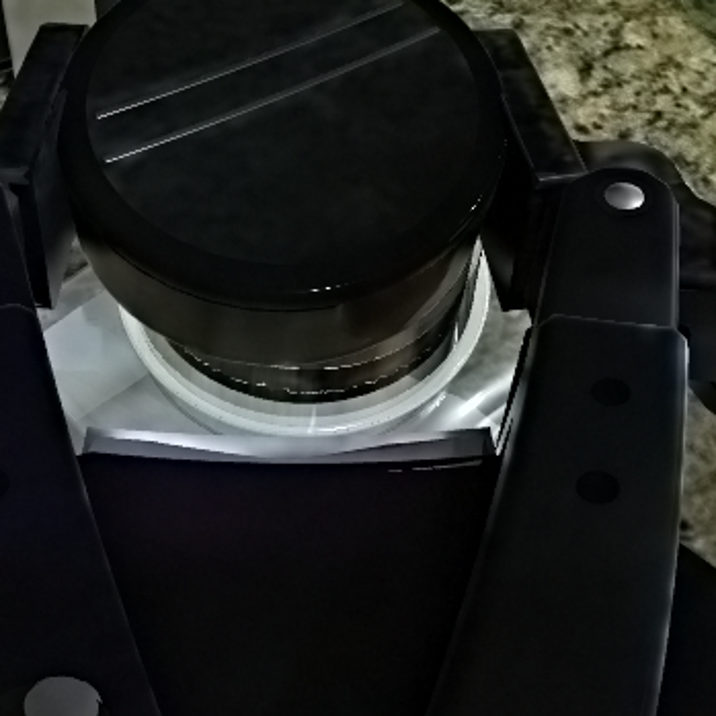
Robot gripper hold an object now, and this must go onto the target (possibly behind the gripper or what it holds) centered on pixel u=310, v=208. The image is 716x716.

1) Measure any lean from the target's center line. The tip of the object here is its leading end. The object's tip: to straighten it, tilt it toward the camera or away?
Toward, by 7°.
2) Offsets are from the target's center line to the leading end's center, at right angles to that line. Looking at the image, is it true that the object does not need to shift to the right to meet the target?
No
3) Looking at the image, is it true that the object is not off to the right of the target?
Yes
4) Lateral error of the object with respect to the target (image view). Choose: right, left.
Left
